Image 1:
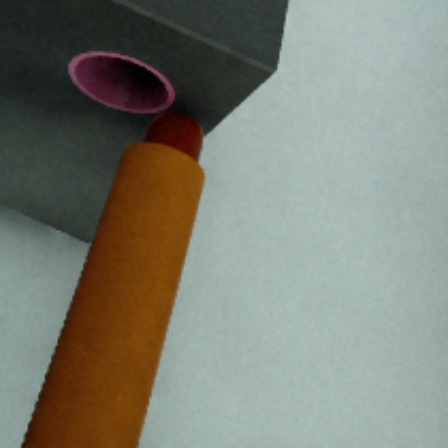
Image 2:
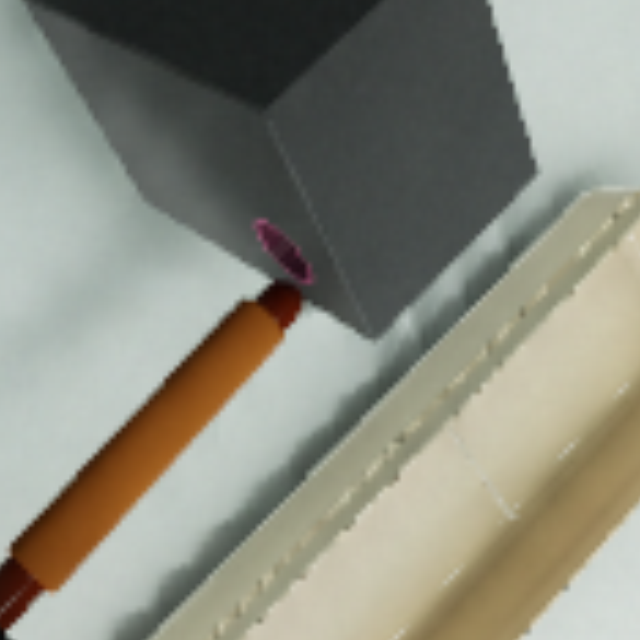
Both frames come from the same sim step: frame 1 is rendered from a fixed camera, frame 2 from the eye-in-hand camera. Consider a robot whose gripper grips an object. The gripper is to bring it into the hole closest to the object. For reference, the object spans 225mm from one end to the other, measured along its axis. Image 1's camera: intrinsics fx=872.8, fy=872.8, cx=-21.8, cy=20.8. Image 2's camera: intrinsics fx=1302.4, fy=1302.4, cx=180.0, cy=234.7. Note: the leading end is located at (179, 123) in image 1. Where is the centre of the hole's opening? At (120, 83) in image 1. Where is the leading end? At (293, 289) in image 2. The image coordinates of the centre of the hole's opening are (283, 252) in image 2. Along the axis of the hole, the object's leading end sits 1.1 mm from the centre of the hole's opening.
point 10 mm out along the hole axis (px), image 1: (101, 148)
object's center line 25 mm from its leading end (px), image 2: (189, 399)
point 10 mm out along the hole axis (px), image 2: (238, 296)
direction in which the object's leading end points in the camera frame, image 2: [0.66, -0.65, 0.38]
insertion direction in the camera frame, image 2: [0.70, -0.67, 0.24]
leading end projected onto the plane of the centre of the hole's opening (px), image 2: (297, 285)
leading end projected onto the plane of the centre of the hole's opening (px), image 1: (180, 116)
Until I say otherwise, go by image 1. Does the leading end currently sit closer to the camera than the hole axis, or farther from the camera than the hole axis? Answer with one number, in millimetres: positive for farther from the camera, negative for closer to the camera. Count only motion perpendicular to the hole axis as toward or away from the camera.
3.5
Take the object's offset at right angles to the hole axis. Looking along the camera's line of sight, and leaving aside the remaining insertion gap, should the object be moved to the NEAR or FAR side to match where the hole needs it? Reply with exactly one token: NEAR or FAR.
NEAR
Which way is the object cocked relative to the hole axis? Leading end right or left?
right
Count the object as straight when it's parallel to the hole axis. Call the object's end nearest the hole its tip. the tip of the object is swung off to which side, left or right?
right
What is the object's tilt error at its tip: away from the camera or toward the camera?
The tip is off by 8° away from the camera.
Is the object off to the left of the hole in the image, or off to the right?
It's off to the right.
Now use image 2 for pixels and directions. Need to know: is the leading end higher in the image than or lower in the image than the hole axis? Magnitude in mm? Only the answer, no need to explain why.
5.1 mm lower
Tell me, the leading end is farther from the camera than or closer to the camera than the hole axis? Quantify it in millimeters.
7.5 mm farther
